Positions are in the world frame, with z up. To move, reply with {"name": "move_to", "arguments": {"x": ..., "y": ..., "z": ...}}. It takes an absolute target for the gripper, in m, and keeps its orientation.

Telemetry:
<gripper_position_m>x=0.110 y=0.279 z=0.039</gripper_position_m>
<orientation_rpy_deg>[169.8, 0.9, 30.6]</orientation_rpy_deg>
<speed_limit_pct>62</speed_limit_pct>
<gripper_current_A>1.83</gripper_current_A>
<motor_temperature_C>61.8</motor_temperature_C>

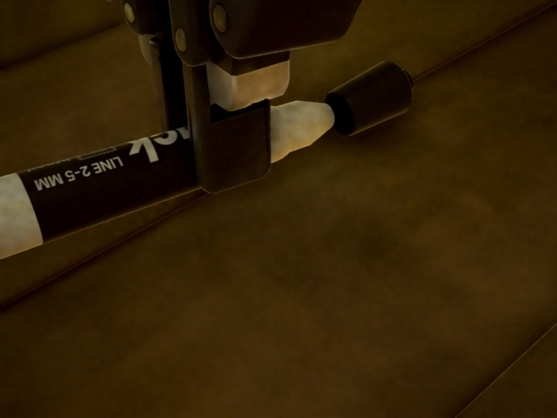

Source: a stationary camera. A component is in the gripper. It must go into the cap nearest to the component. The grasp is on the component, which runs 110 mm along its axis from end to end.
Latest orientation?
[169.8, 0.9, 30.6]
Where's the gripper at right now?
x=0.110 y=0.279 z=0.039
